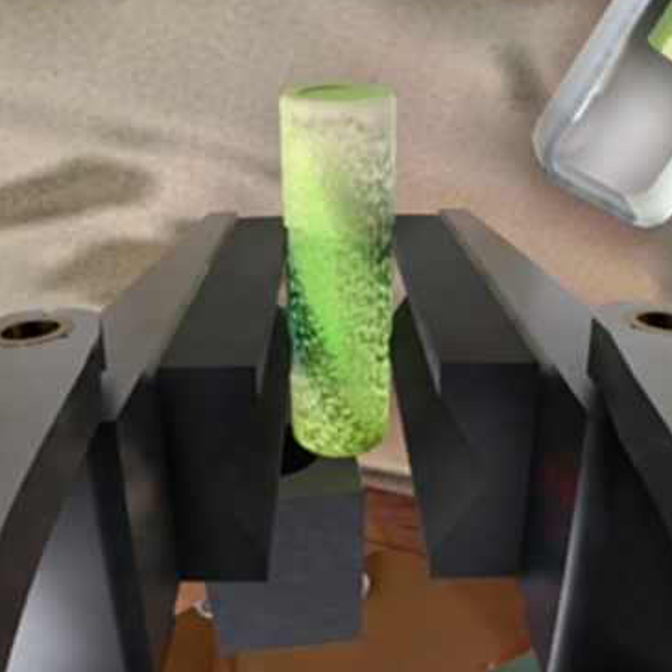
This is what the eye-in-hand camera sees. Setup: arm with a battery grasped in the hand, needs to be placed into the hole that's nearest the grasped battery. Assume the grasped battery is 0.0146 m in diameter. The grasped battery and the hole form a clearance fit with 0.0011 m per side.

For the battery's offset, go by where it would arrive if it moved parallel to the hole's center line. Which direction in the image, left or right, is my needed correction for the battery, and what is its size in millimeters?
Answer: Left, 10.8 mm

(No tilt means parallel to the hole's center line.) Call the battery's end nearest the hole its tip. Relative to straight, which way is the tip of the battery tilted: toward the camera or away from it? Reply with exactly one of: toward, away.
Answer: toward

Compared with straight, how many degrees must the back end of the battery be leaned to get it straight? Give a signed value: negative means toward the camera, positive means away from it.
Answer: -8°

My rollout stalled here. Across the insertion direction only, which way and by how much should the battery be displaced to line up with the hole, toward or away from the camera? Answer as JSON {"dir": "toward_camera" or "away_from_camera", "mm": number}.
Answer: {"dir": "away_from_camera", "mm": 5.8}

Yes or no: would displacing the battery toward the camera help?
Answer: No

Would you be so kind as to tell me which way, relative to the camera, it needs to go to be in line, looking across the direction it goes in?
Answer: Away from the camera
